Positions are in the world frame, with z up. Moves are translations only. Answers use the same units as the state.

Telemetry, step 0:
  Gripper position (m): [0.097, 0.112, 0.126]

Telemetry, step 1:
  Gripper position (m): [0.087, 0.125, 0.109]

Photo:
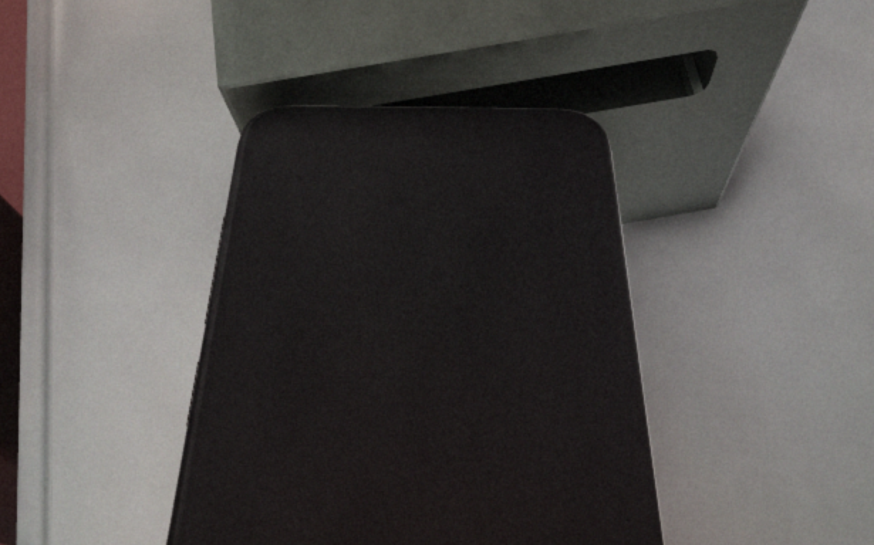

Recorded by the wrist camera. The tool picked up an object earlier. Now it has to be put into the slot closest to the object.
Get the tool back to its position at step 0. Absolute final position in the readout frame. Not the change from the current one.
[0.097, 0.112, 0.126]
